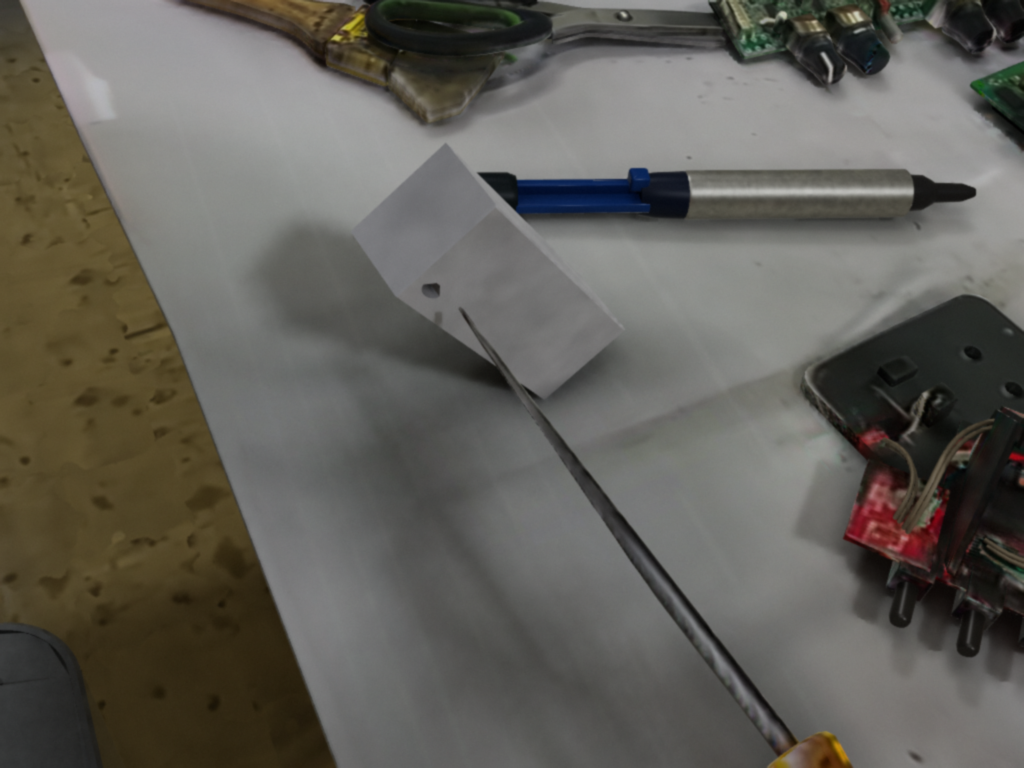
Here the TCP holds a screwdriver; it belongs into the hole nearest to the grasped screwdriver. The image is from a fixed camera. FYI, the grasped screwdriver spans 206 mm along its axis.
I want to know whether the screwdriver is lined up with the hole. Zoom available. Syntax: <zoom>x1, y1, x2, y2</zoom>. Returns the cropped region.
<zoom>390, 270, 510, 390</zoom>
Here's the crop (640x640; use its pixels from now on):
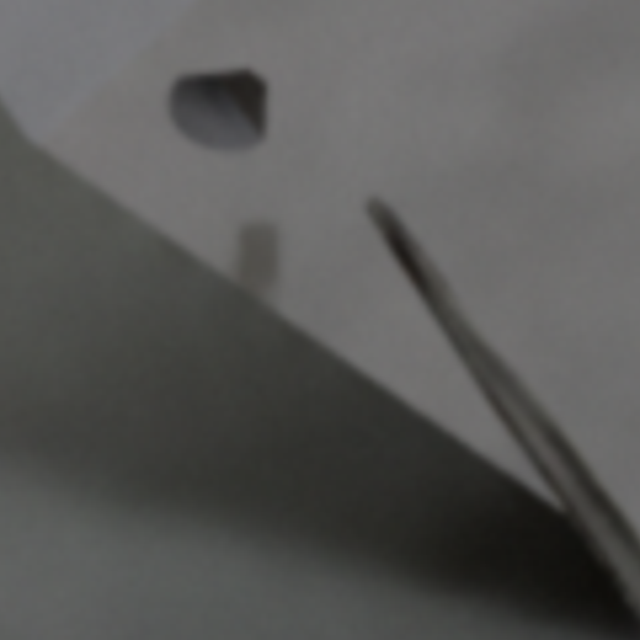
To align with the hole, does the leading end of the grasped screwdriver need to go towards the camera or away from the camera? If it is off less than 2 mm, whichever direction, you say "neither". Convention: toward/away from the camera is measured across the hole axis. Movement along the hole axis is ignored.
neither
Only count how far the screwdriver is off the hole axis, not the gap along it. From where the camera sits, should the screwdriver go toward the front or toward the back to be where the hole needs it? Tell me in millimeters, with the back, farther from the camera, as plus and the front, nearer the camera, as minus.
-1.4 mm
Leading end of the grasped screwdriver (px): (375, 207)
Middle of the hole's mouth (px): (223, 107)
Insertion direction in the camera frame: [-0.51, -0.70, 0.50]
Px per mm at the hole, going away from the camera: 12.8
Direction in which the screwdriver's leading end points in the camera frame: [-0.52, -0.72, 0.46]
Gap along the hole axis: 8.7 mm
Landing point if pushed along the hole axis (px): (285, 84)
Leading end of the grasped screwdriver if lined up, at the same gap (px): (312, 231)
